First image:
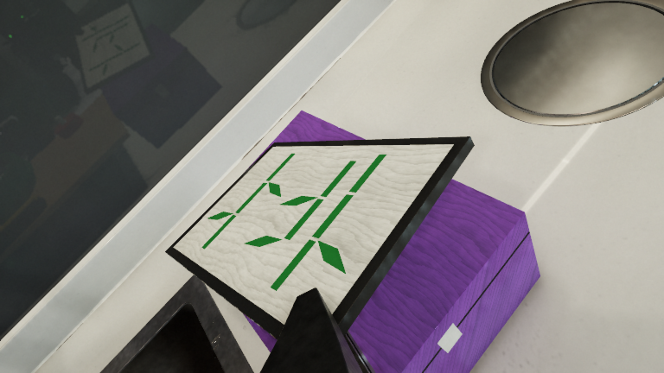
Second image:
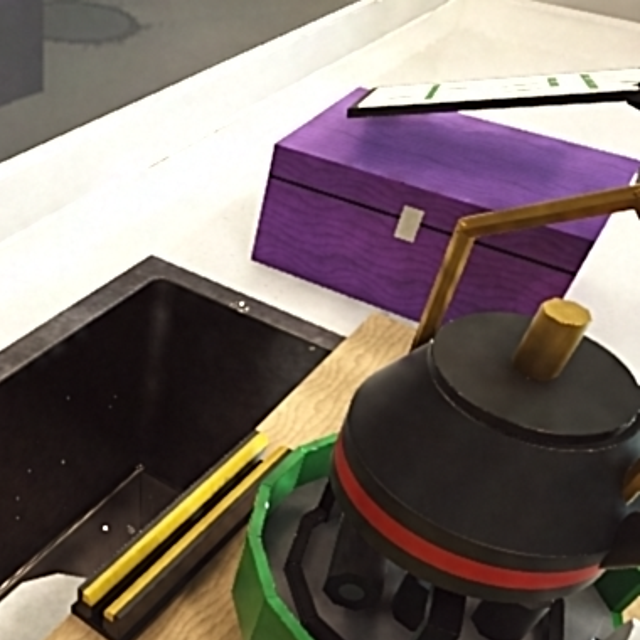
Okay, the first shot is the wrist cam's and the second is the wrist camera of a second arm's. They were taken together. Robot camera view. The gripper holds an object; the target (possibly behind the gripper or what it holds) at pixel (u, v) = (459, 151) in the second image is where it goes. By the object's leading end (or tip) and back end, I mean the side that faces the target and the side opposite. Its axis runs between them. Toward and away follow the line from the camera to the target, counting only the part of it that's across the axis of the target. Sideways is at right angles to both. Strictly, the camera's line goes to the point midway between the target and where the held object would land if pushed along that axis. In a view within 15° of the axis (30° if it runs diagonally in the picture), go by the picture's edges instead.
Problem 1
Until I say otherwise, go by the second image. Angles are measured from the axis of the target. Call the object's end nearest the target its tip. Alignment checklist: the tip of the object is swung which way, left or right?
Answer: right
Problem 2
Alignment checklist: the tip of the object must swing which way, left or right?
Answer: left
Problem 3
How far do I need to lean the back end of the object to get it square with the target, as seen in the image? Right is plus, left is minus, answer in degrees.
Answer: 13.3°
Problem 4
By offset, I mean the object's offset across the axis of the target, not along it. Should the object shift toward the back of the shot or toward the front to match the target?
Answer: Toward the back
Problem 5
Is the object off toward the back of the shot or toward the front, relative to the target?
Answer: Toward the front
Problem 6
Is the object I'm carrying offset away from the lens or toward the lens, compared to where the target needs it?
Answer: It's offset toward the lens.
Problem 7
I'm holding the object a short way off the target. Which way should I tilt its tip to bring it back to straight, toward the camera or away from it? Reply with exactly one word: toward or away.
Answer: away
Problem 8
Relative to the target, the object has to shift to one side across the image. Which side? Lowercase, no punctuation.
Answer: left
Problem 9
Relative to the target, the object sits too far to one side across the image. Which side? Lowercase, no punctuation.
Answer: right
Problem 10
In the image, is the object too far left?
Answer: No
